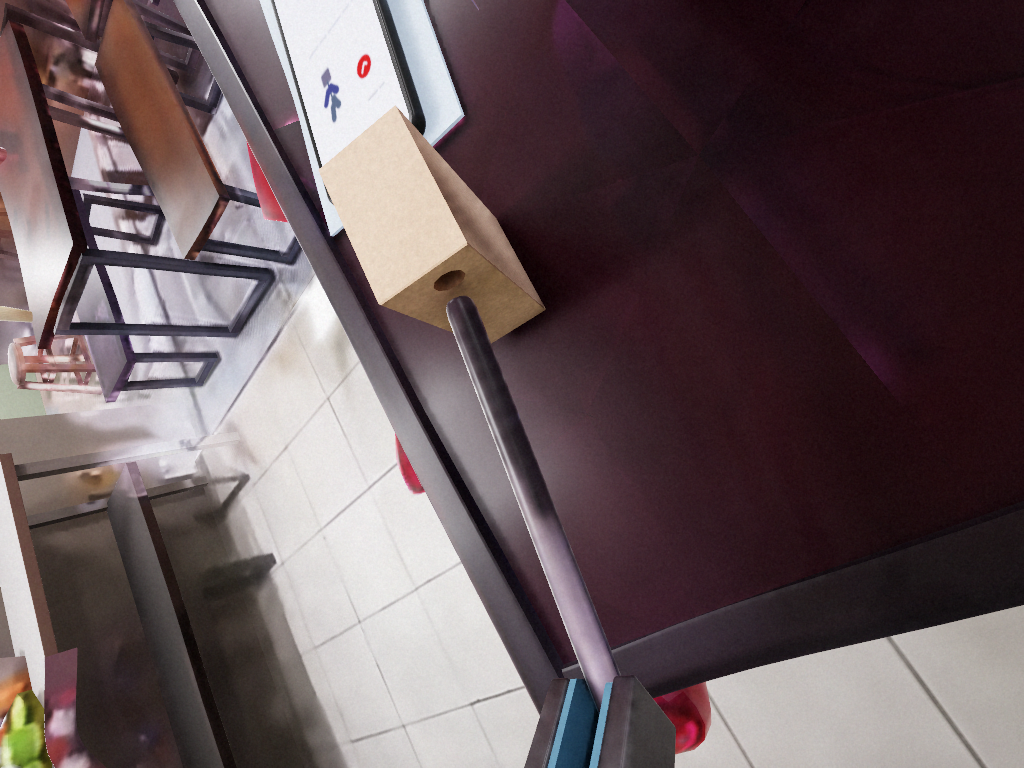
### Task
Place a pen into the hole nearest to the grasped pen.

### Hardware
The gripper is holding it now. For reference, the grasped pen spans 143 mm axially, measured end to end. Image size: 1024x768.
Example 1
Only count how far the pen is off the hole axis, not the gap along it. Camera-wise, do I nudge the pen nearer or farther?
nearer
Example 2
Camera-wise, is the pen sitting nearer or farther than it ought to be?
farther
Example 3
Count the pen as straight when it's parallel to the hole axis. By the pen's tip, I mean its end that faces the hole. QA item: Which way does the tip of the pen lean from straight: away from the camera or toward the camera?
The tip leans 4° toward the camera.
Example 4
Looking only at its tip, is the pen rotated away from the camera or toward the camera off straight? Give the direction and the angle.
Toward the camera, 4°
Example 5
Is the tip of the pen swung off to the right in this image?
Yes.
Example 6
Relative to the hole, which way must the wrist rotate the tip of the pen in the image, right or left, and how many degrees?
Left, 5 degrees
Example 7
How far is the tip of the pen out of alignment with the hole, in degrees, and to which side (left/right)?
5 degrees, right
